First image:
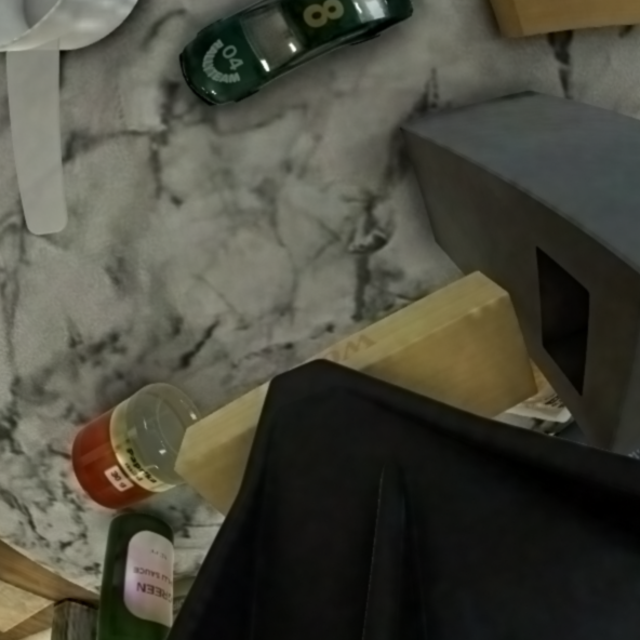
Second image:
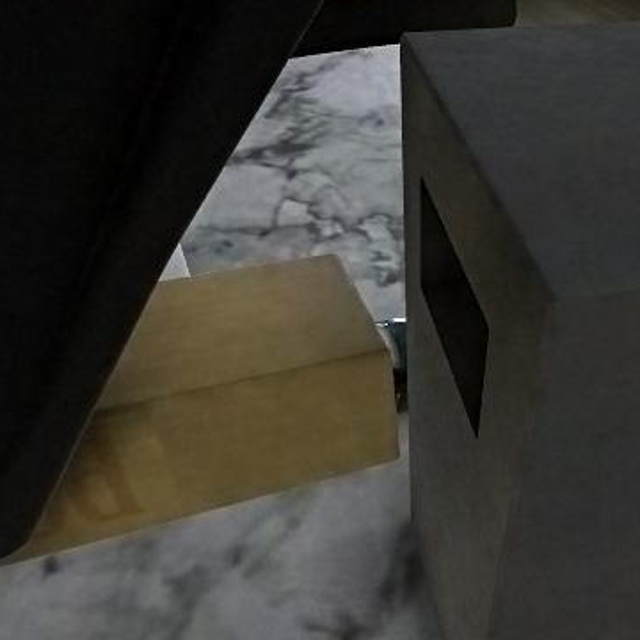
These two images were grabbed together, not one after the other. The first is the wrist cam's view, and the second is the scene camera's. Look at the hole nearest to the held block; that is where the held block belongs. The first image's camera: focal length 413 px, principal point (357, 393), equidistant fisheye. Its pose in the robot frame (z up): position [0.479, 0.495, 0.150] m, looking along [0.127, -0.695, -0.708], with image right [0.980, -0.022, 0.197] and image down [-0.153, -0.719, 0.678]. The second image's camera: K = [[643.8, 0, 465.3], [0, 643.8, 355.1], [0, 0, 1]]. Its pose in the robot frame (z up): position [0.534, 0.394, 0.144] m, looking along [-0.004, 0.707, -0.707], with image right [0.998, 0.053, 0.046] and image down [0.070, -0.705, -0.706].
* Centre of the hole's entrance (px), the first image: (562, 323)
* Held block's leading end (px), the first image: (510, 331)
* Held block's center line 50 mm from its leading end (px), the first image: (299, 439)
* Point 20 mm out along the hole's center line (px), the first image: (475, 360)
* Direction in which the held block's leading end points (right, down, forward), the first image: [0.88, -0.45, -0.15]
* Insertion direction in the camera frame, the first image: [0.92, -0.38, -0.11]
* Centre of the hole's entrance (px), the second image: (447, 302)
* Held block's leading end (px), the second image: (367, 348)
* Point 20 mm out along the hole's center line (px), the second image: (273, 328)
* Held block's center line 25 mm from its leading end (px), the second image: (138, 396)
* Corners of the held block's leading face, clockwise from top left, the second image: (337, 250), (392, 349), (401, 461), (349, 347)
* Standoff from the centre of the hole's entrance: 10.0 mm
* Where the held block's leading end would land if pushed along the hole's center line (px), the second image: (448, 335)
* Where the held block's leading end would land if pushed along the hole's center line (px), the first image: (550, 314)
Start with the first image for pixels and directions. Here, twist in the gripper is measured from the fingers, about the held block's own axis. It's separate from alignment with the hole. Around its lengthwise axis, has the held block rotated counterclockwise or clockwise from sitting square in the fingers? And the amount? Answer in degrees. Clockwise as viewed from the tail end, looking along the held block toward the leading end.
Counterclockwise, 12°
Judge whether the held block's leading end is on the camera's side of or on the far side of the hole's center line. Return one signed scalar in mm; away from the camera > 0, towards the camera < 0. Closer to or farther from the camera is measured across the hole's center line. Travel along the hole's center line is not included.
3.7
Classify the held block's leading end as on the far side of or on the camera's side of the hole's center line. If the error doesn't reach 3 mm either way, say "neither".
Far side
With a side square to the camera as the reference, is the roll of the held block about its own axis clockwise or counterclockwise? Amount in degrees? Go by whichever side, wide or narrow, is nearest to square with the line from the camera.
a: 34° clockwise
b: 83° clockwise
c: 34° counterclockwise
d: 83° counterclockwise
a
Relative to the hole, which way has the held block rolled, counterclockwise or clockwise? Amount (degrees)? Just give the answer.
Counterclockwise, 13°
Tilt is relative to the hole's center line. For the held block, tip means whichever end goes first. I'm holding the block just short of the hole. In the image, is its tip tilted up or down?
Up
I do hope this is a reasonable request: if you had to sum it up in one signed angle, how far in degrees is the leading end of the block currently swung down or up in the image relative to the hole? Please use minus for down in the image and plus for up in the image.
+5°
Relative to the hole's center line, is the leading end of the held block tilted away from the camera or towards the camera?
Towards
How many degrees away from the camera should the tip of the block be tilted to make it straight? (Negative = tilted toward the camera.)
3°
